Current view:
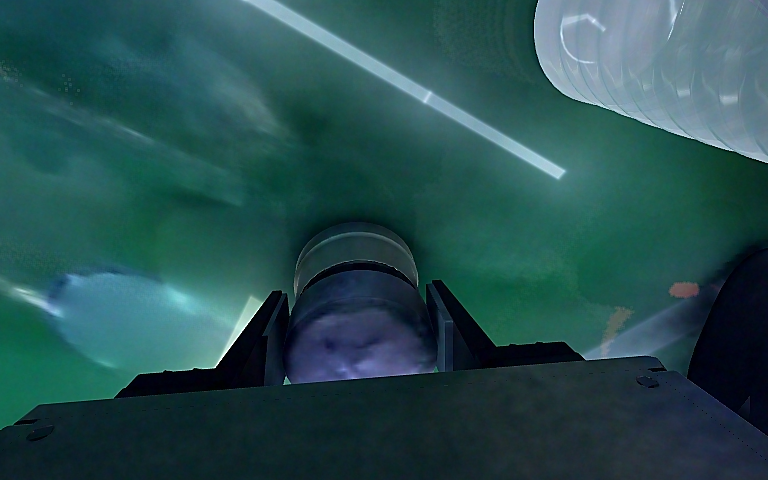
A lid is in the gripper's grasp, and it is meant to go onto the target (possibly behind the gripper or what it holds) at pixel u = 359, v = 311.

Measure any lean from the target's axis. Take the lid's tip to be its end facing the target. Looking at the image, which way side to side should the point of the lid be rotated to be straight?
Left
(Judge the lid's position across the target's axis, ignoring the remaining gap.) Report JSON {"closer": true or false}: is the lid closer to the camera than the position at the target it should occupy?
{"closer": false}
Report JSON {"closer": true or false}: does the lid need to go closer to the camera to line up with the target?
{"closer": true}
